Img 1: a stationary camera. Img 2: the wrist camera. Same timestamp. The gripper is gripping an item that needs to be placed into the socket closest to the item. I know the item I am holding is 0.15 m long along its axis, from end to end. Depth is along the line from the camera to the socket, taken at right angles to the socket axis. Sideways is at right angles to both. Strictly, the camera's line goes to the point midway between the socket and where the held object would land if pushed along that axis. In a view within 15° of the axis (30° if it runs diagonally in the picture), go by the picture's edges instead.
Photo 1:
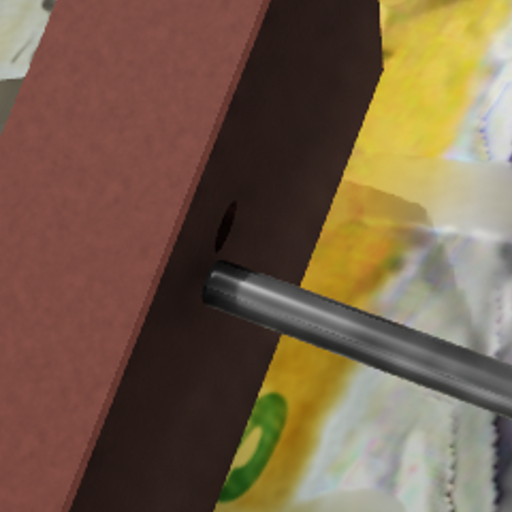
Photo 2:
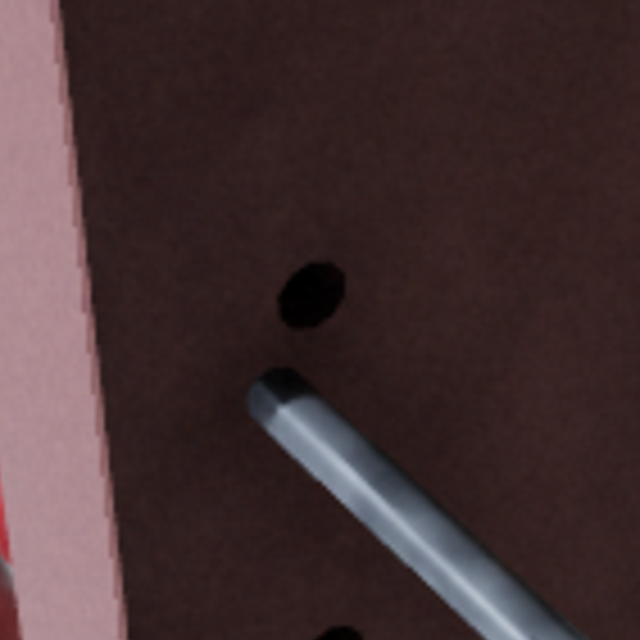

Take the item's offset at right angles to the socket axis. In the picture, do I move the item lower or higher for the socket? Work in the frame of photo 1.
Move it higher in the picture.
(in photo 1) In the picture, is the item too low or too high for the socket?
It's too low in the picture.
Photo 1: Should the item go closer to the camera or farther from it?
Farther
